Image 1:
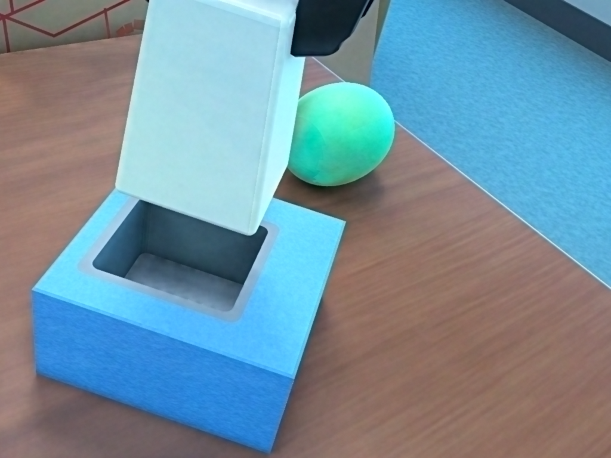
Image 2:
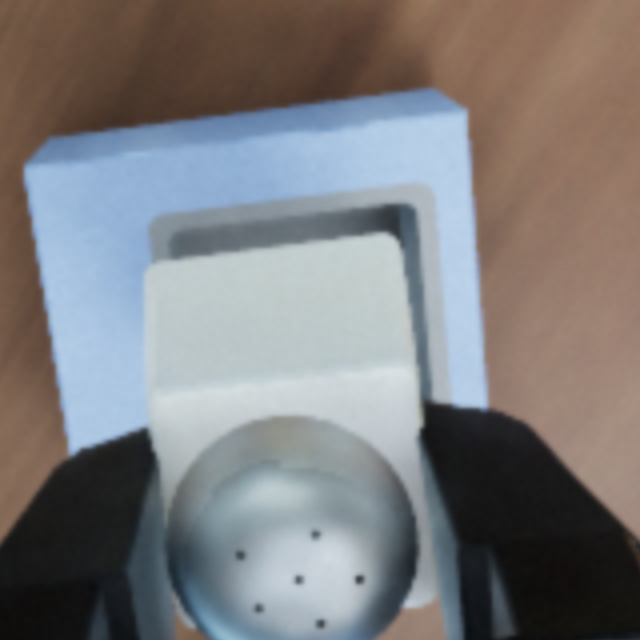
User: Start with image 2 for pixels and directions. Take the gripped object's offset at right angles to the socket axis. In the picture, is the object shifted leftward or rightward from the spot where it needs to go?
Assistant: It's shifted leftward.

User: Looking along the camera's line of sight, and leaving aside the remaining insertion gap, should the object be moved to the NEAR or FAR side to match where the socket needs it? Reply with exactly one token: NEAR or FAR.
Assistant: FAR
